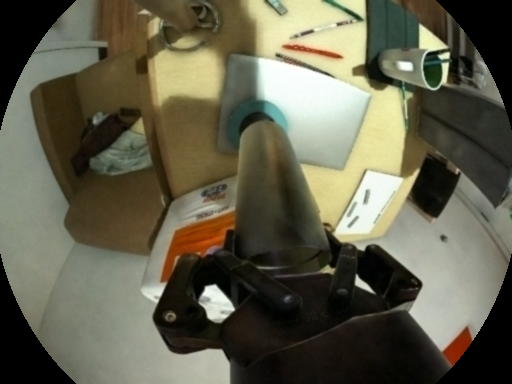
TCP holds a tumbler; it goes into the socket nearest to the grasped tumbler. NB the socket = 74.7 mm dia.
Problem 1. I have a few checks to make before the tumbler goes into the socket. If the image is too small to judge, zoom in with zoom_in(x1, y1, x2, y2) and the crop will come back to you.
zoom_in(170, 40, 410, 280)
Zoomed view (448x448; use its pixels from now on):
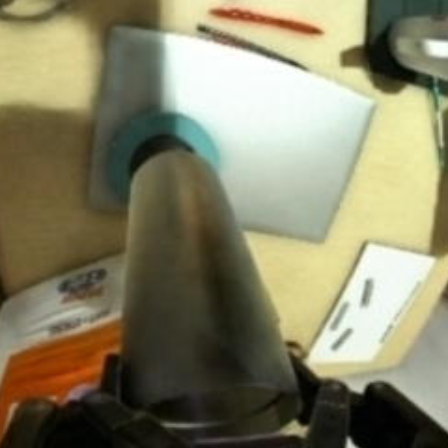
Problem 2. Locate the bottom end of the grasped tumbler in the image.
(176, 190)
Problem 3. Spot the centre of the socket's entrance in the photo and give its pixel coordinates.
(165, 169)
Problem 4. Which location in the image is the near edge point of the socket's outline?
(157, 138)
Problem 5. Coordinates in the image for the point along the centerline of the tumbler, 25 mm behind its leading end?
(178, 207)
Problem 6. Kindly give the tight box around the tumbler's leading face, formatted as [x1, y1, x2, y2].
[131, 149, 220, 225]
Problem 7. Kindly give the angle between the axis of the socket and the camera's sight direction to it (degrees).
18°
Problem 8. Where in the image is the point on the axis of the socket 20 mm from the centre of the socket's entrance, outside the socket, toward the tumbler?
(166, 174)
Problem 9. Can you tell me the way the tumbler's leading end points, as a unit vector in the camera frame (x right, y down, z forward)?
[-0.05, -0.72, 0.69]
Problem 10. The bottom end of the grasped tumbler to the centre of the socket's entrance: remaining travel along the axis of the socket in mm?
Can't tell exactly at this size: roughly 79 to 119 mm. A closer look would settle it.
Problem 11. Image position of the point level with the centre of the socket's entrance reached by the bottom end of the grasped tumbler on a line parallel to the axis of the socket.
(166, 154)
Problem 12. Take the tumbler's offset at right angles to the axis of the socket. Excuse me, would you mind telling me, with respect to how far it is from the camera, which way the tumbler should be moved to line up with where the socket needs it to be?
Farther from the camera
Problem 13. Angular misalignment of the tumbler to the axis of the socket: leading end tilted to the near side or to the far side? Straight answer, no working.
Near side
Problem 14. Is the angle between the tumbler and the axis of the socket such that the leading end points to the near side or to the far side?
Near side
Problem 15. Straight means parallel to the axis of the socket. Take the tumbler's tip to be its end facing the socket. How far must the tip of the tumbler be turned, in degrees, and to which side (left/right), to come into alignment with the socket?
3 degrees, left
